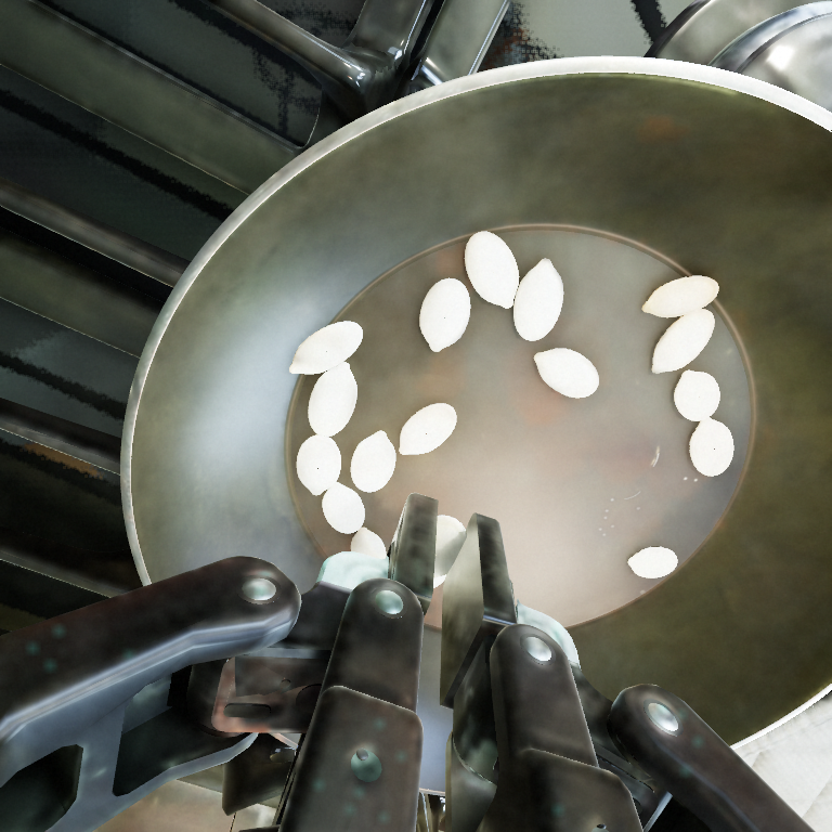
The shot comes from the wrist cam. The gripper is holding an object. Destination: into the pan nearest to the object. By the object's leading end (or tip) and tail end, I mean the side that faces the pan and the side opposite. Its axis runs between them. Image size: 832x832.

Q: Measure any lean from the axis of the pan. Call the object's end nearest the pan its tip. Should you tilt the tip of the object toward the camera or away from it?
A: away

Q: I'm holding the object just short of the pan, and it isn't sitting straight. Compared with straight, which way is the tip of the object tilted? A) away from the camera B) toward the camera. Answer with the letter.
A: B

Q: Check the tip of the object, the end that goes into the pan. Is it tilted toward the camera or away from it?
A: Toward the camera

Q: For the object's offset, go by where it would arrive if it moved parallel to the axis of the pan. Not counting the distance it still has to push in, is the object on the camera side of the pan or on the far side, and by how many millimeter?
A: On the camera side, 9.2 mm.

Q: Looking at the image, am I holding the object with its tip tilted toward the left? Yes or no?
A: No

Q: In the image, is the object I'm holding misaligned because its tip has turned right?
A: Yes

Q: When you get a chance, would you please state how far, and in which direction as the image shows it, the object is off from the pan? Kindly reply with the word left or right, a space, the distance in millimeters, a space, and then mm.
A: left 25.5 mm

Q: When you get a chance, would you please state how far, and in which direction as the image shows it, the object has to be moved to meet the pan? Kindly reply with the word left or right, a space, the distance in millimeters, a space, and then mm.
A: right 25.5 mm

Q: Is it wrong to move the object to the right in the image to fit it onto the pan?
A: No
